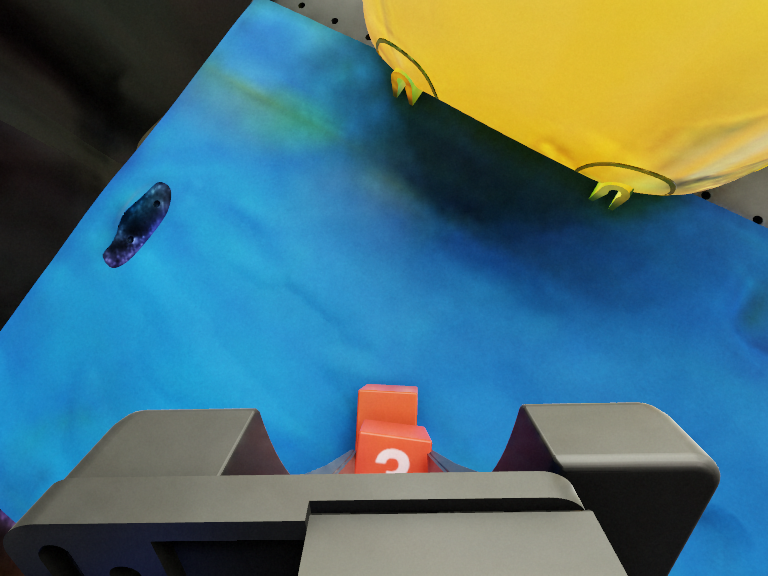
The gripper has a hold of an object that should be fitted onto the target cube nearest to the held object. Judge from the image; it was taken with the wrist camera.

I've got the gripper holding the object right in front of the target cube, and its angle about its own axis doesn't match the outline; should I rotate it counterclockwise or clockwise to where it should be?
Rotate it 4° counterclockwise.
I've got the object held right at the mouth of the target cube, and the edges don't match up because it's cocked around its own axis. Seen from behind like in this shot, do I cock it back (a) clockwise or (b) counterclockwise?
b
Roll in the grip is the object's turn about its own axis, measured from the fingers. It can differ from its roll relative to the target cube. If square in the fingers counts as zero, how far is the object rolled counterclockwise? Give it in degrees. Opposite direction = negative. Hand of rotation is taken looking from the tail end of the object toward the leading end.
-8
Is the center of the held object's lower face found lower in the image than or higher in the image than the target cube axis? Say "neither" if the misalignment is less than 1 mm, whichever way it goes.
lower
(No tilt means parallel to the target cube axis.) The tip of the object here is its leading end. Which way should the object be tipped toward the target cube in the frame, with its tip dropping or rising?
rising
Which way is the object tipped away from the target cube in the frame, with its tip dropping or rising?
dropping
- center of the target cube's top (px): x=386, y=422
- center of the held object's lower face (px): x=391, y=455
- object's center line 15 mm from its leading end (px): x=391, y=464
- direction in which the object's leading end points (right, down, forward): [0.02, 0.20, 0.98]
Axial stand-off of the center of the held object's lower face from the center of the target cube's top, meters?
Can't tell exactly from nearly end-on: about 0.0000 to 0.0080 m. A look from the side would settle it.
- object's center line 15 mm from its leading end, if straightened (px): x=388, y=465
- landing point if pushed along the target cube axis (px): x=391, y=454
